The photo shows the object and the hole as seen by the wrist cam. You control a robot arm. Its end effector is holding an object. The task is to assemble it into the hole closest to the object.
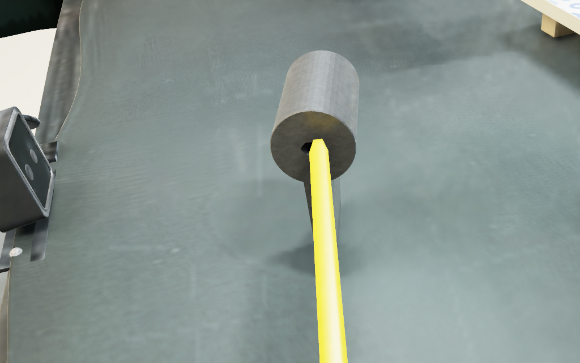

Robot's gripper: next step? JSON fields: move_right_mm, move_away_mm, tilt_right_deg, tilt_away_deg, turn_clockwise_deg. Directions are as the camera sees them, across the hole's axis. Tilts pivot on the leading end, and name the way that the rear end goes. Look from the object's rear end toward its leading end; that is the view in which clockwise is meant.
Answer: {"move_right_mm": -1.4, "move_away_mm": 6.5, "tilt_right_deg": -6, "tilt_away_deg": 0, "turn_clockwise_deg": 0}
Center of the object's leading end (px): x=317, y=139
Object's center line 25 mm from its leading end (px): x=320, y=180
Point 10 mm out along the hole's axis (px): x=310, y=163
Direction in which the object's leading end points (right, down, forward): [0.00, -0.58, 0.81]
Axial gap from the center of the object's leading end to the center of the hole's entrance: 4.1 mm
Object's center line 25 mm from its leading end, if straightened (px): x=312, y=179
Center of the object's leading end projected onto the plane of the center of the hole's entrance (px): x=318, y=133
